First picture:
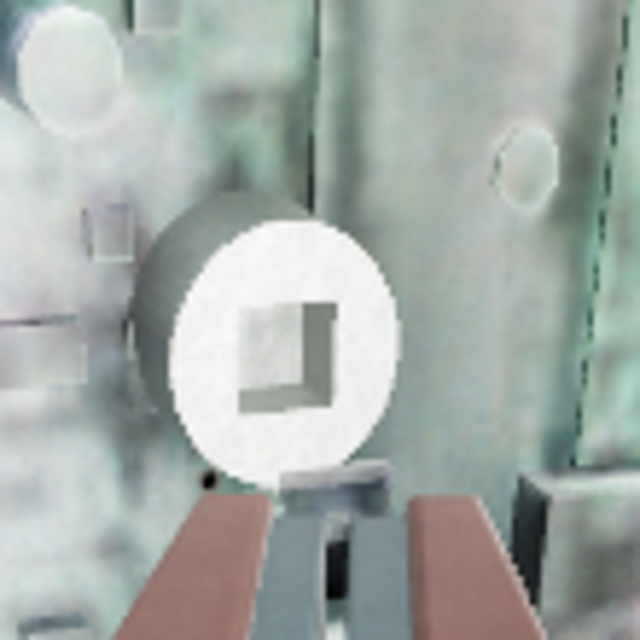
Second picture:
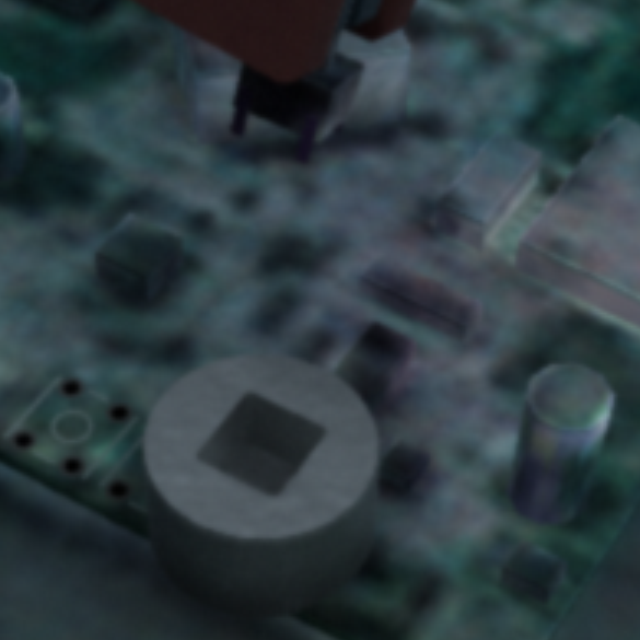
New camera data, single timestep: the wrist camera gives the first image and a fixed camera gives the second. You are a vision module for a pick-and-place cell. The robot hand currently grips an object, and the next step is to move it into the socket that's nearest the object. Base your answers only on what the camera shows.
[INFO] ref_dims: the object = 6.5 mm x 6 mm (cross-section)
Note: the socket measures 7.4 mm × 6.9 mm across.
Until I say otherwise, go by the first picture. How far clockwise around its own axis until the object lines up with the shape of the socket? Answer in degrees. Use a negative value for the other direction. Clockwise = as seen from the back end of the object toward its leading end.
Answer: 8
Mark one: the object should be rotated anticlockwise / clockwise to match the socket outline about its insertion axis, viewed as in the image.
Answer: clockwise
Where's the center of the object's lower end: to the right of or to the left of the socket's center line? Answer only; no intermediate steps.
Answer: Left
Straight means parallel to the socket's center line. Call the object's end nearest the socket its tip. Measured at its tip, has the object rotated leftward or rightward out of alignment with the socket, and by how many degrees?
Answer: Rightward, 24°
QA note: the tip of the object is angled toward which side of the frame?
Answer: Right
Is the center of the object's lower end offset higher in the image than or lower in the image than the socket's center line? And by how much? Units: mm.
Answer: Lower, 1.7 mm
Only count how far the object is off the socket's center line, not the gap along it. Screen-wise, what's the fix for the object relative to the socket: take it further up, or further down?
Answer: Take it further up on the screen.
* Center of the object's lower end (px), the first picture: (340, 510)
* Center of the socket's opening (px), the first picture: (286, 359)
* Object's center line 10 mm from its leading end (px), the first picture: (337, 567)
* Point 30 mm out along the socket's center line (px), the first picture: (474, 495)
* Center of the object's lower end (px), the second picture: (286, 131)
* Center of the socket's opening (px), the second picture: (261, 443)
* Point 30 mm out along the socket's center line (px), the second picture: (258, 141)
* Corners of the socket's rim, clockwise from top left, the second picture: (248, 389), (329, 429), (275, 499), (193, 457)
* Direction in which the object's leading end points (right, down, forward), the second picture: [-0.31, 0.77, 0.56]
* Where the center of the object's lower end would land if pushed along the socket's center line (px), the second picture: (286, 377)
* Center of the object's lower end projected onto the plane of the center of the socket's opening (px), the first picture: (203, 395)
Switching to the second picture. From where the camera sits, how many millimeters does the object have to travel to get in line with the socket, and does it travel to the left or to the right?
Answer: 1.8 mm, to the left
